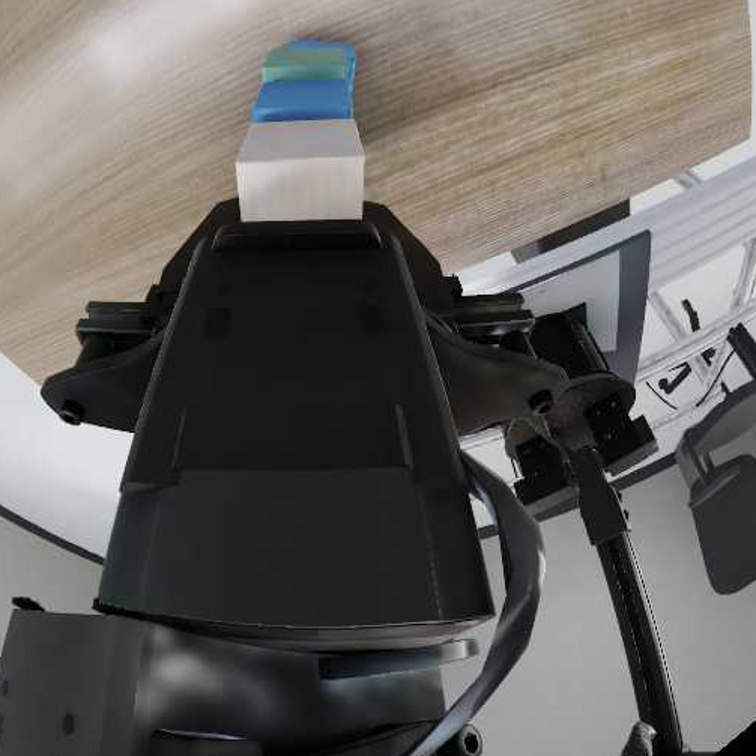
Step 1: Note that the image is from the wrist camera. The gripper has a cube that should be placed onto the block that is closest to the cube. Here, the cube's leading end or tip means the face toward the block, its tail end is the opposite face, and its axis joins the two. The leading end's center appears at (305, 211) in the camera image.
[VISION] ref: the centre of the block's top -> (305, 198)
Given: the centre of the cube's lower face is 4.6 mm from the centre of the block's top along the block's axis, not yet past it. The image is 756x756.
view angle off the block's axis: 31°
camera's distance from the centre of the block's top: 14.3 cm
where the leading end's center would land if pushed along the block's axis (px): (305, 204)
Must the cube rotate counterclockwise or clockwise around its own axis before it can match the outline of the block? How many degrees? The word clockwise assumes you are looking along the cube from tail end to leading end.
0°
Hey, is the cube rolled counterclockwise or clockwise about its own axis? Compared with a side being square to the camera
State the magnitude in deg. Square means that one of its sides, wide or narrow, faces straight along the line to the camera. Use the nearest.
counterclockwise, 3°
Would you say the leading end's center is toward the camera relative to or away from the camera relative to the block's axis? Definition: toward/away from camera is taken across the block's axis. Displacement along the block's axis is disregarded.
away
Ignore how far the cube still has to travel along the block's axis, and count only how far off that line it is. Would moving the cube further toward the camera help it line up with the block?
Yes
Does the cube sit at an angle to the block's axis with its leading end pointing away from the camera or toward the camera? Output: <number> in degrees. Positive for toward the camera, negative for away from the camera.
-3
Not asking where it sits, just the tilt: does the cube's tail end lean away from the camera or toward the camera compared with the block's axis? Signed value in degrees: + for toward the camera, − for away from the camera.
3
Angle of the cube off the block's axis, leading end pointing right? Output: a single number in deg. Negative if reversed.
0
